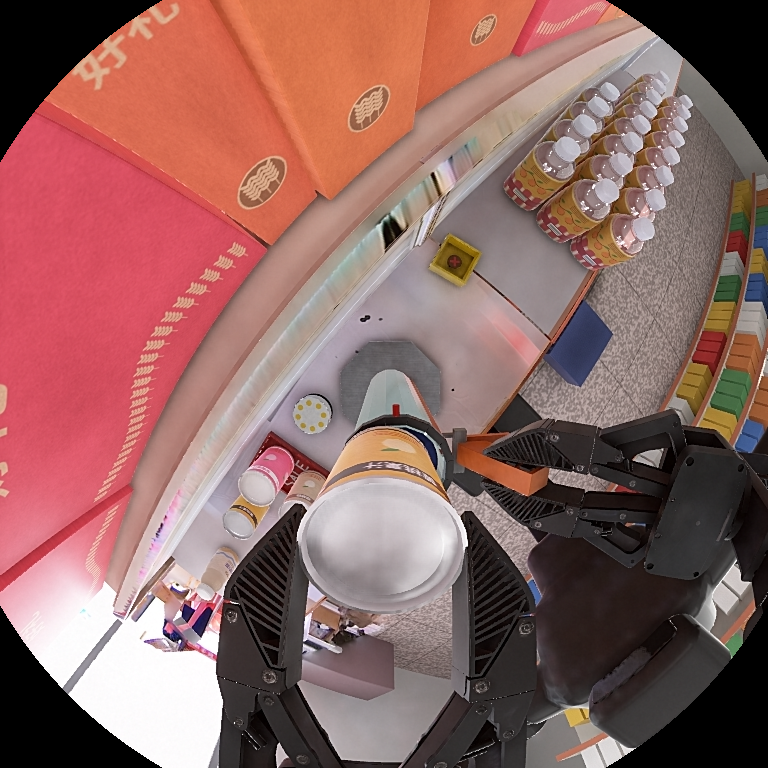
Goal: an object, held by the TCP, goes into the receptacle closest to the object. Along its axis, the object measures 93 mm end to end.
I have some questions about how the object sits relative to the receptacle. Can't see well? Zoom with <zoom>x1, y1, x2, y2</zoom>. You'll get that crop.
<zoom>190, 390, 530, 730</zoom>
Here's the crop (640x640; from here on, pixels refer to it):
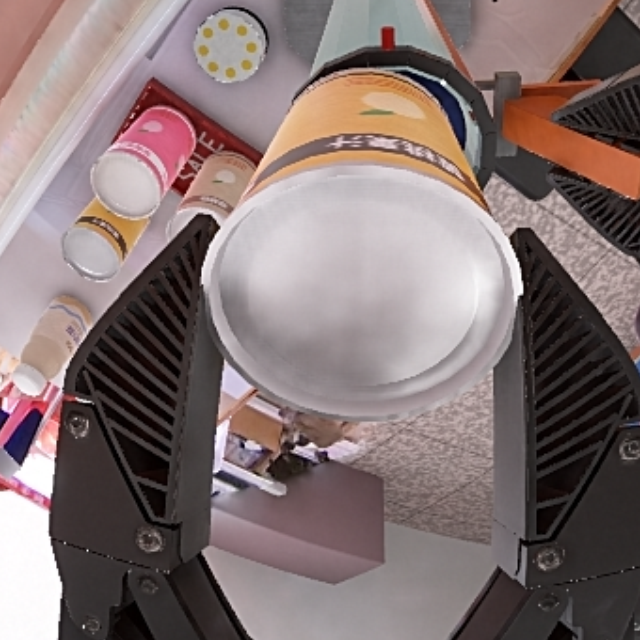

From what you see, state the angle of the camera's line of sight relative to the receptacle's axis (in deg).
26

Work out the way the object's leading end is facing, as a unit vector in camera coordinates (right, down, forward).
[0.01, -0.05, 1.00]

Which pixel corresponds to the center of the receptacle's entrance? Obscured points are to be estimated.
[389, 154]

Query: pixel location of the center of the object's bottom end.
[366, 155]

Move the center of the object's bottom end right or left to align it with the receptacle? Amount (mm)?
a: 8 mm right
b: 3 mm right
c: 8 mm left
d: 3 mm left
a

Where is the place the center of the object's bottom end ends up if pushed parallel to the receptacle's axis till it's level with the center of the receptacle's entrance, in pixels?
[366, 144]

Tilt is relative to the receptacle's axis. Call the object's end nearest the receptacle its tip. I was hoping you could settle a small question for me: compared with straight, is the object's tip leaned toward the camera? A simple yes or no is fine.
No

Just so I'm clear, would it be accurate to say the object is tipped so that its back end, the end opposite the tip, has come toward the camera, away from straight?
Yes

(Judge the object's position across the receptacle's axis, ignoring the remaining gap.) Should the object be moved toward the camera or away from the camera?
away from the camera
